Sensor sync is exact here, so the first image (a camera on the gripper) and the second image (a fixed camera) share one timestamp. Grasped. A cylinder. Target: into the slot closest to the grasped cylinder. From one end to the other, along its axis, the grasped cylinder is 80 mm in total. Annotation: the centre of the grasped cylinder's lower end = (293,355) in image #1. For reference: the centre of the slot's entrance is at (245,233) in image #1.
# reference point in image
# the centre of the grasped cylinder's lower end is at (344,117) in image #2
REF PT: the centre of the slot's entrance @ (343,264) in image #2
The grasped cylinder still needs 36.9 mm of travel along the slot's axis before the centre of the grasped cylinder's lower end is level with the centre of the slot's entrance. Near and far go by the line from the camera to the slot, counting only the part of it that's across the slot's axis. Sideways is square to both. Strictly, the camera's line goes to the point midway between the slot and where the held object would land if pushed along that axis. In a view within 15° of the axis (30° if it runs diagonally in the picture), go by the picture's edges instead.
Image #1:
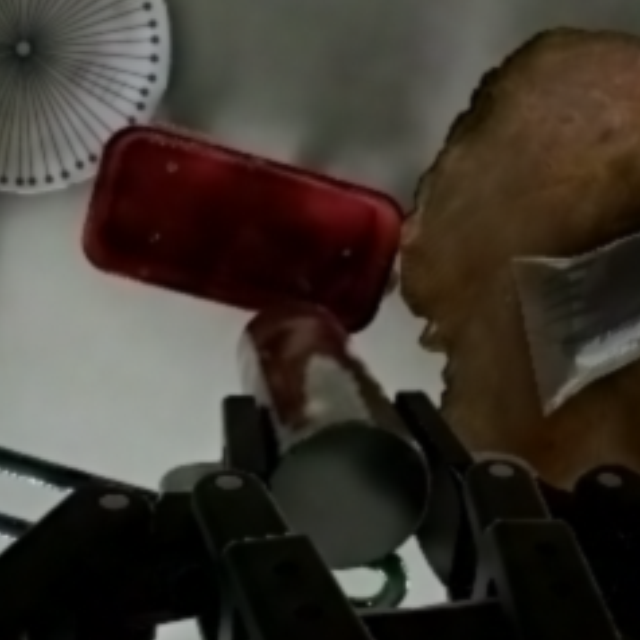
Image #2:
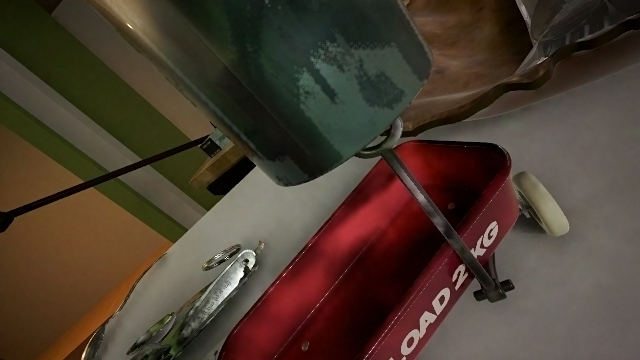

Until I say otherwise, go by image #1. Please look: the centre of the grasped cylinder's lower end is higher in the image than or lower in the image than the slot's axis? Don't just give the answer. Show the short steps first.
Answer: Leading end at (293,355), slot at (245,233)
Gap along the axis ≈ 36.9 mm
Pushed straight in, it lands at (279,316)
Its miss has a component of 83.6 px down in the image
Scale that way ≈ 3.07 px/mm
Offset = 83.6 / 3.07 = 27.2 mm
So: Lower

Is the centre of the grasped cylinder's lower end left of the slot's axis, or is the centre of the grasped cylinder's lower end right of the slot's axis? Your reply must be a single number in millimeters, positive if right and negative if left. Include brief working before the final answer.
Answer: Leading end at (293,355), slot at (245,233)
Gap along the axis ≈ 36.9 mm
Pushed straight in, it lands at (279,316)
Its miss has a component of 36.3 px right
Scale that way ≈ 3.15 px/mm
Offset = 36.3 / 3.15 = 11.5 mm
So: 11.5
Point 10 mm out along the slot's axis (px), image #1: (247,239)
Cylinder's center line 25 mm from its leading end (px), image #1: (306,389)
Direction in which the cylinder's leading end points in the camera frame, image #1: [-0.01, -0.24, 0.97]
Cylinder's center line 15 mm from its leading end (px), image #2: (284,42)
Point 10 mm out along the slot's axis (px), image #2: (320,244)
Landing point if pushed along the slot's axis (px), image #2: (447,243)
